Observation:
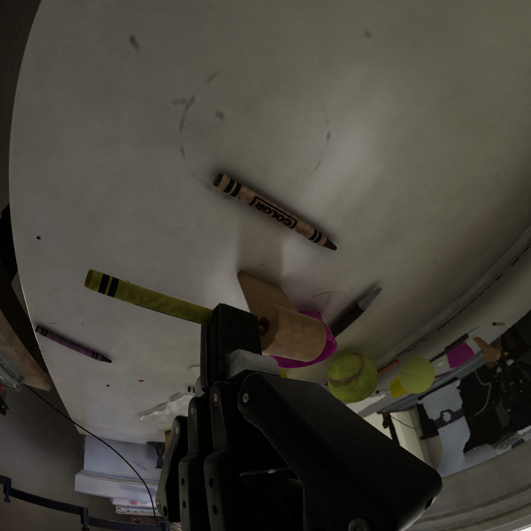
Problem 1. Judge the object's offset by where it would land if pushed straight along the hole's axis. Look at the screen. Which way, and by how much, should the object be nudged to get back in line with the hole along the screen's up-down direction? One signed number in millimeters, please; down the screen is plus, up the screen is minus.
-2.3 mm
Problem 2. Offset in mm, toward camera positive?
2.7 mm
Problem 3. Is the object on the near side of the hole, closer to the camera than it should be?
Yes
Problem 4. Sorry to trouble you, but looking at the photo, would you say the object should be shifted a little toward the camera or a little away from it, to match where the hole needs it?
away
